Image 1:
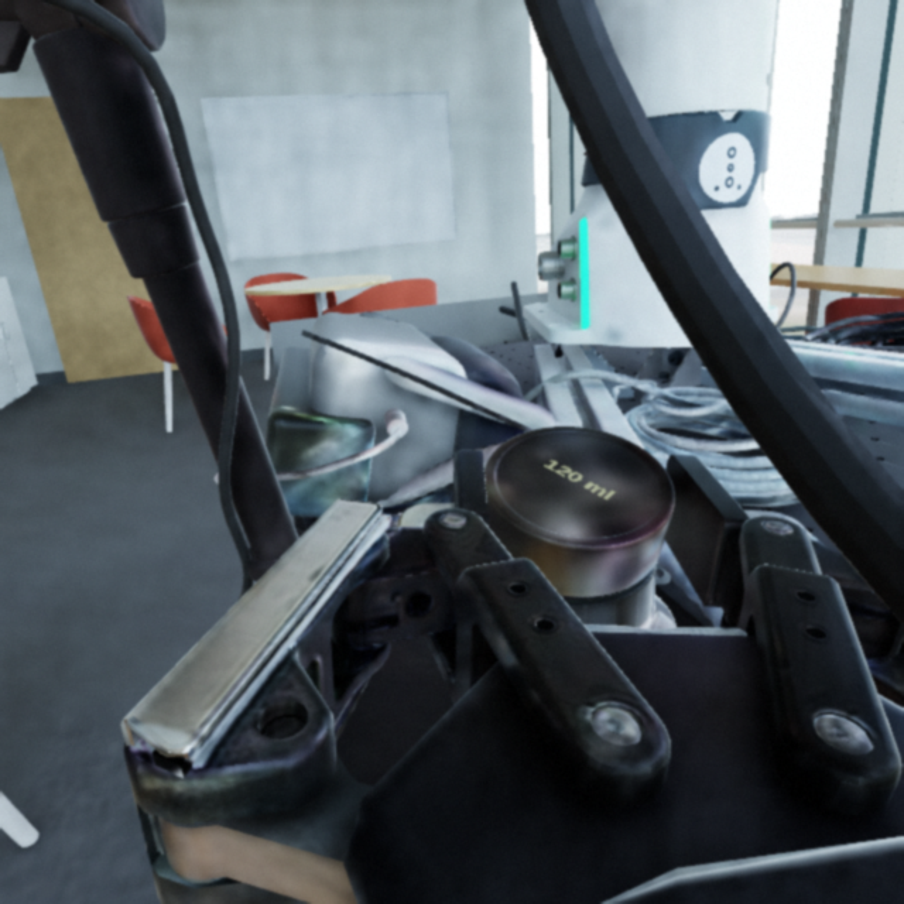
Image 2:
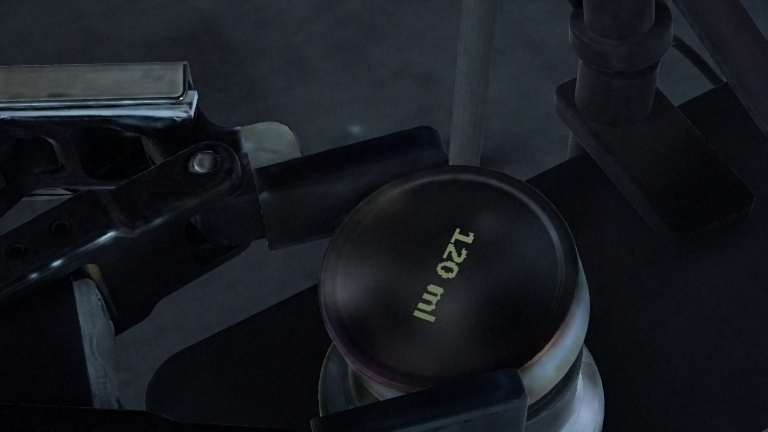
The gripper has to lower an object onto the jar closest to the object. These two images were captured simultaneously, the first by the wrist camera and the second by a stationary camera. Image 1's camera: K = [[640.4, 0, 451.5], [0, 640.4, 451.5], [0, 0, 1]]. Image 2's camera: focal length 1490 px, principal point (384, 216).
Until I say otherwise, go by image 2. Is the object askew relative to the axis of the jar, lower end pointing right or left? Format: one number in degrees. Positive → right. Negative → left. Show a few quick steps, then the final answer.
Lower end at (462, 310)
10 mm back along its center line: (452, 289)
If it were straight, that would be at (464, 280)
The difference has a component of 12.0 px left
At about 5.27 px/mm, that's 12.0 / 5.27 = 2.3 mm
Its top leans asin(2.3 / 10) = 13° that way, so its lower end points right
So: +13

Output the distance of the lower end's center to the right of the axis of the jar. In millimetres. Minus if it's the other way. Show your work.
Lower end at (462, 310), jar at (465, 334)
Gap along the axis ≈ 8.8 mm
Pushed straight on, it lands at (461, 335)
Its miss has a component of 3.5 px left
Scale that way ≈ 5.0 px/mm
Offset = 3.5 / 5.0 = 0.7 mm
So: -0.7

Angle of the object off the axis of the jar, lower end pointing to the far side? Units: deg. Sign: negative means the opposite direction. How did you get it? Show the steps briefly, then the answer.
Lower end at (462, 310)
10 mm back along its center line: (452, 289)
If it were straight, that would be at (464, 280)
The difference has a component of 8.1 px to the near side
At about 4.27 px/mm, that's 8.1 / 4.27 = 1.9 mm
Its top leans asin(1.9 / 10) = 11° that way, so its lower end points to the far side
So: +11
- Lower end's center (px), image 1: (569, 527)
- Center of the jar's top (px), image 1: (568, 555)
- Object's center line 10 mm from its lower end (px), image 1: (575, 498)
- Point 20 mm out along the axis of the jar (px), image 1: (568, 487)
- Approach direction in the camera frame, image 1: [0.07, 0.94, 0.33]
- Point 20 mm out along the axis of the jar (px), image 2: (468, 275)
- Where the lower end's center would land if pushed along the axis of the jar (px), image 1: (570, 556)

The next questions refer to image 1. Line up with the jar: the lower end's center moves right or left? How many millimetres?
0.3 mm left
